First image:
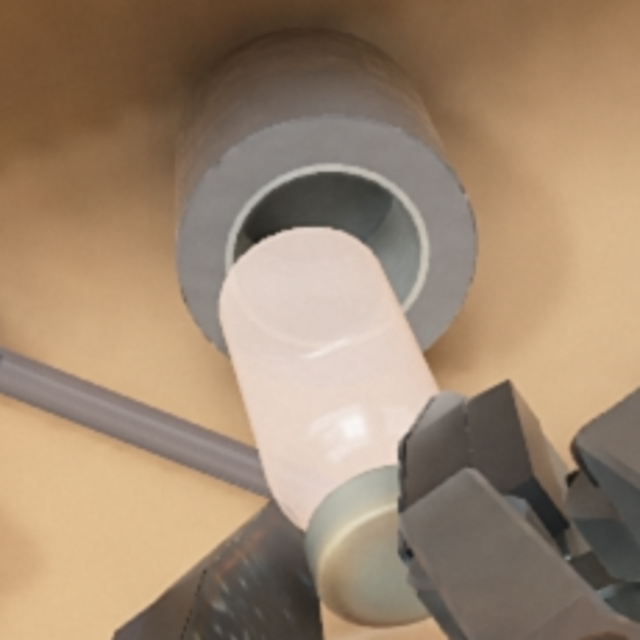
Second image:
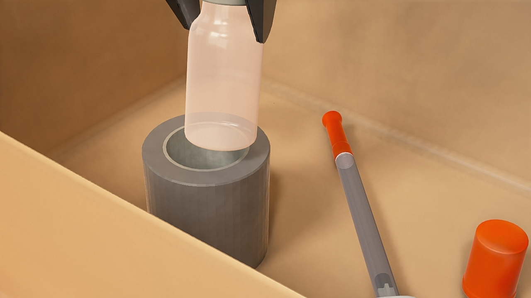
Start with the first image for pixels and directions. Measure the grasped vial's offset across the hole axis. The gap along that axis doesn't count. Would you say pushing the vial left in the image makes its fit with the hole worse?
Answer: Yes
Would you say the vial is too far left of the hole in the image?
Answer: Yes
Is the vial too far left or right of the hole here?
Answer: left
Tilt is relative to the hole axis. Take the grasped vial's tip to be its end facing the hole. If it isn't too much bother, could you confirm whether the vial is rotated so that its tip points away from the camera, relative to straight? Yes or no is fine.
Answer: No
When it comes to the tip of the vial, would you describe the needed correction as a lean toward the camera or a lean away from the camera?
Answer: Away
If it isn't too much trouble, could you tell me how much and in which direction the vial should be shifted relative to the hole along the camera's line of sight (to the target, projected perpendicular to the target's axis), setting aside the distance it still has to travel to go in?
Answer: 2.2 mm toward the camera
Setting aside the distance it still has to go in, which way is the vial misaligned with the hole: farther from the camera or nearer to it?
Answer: Farther
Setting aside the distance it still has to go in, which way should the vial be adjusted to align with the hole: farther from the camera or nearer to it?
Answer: Nearer
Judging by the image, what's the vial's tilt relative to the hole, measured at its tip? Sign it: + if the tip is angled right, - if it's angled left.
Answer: -7°
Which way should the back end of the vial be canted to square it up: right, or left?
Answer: It should be canted left.
